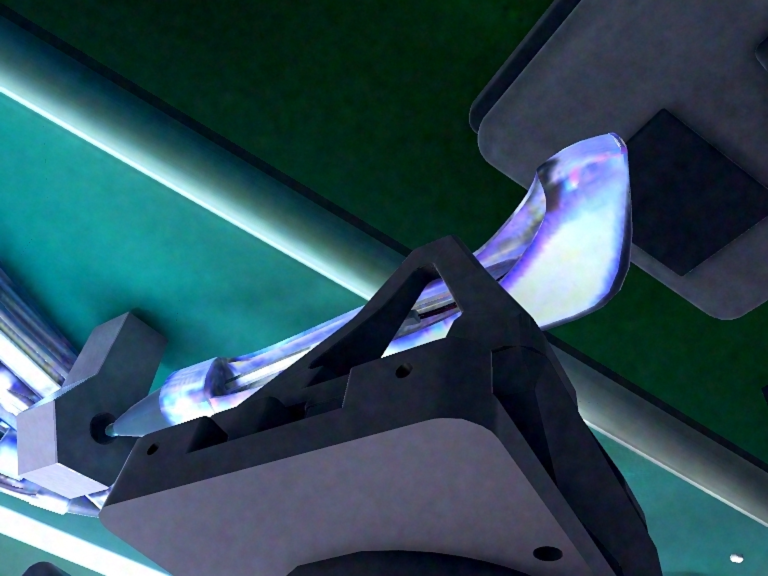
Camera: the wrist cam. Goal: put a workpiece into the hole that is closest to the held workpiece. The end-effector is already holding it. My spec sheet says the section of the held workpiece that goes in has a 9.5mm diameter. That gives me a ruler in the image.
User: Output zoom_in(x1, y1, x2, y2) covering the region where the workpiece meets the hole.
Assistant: zoom_in(70, 390, 170, 490)
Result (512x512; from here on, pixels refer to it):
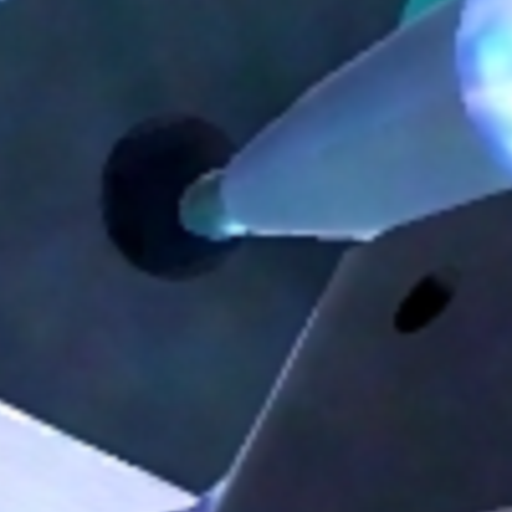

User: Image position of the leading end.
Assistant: [194, 214]

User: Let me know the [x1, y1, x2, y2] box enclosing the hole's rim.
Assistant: [100, 113, 252, 280]

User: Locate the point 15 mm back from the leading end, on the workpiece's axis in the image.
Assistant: [359, 150]

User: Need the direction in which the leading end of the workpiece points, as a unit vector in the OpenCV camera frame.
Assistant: [-0.87, 0.36, 0.33]

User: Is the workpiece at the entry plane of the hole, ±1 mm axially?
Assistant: Yes

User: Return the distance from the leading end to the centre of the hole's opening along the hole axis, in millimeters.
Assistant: 1 mm

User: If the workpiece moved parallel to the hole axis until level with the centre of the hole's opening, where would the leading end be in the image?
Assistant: [185, 217]

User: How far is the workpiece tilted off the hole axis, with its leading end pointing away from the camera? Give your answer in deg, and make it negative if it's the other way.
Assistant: -8

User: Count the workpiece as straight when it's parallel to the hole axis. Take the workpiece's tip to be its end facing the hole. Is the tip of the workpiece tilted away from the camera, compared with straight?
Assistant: No

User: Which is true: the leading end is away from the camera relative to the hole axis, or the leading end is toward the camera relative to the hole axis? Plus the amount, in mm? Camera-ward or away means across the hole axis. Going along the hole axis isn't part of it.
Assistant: 0 mm

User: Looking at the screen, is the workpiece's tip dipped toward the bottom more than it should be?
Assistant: Yes

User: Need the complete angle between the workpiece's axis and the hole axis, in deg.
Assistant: 8 degrees
